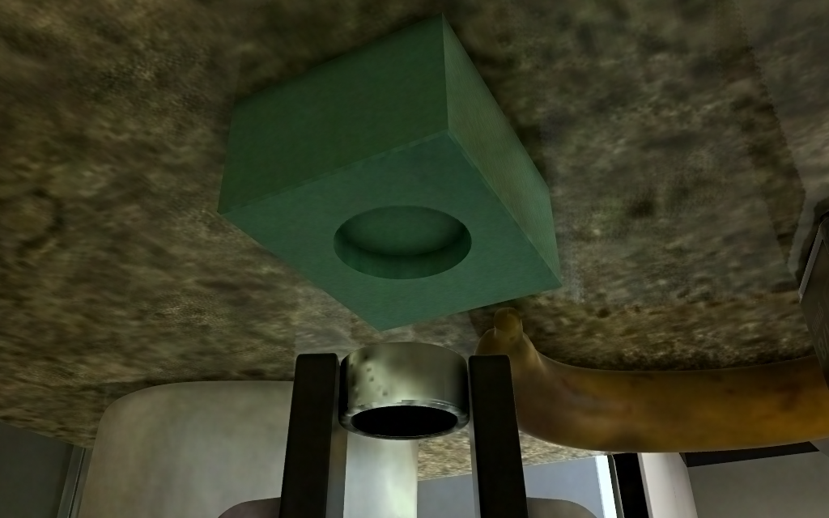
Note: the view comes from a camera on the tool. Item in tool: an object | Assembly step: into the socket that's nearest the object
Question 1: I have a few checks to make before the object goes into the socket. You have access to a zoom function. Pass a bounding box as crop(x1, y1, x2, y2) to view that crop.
crop(200, 30, 620, 450)
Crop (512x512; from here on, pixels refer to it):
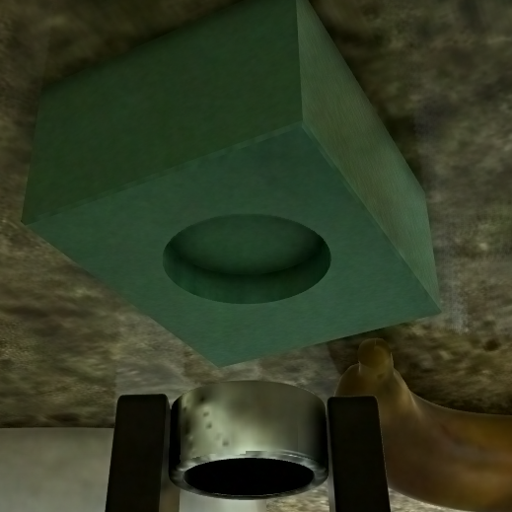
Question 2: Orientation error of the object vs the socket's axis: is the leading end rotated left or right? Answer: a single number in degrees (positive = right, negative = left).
0
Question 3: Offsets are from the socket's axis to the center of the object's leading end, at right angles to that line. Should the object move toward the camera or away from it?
away
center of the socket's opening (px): (246, 262)
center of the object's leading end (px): (248, 409)
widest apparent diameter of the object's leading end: 155 px
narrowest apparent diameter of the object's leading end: 57 px
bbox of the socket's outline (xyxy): [162, 213, 331, 304]
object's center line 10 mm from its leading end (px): (248, 472)
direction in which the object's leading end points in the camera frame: [-0.01, -0.87, 0.50]
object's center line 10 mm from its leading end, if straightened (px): (249, 472)
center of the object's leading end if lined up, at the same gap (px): (248, 420)
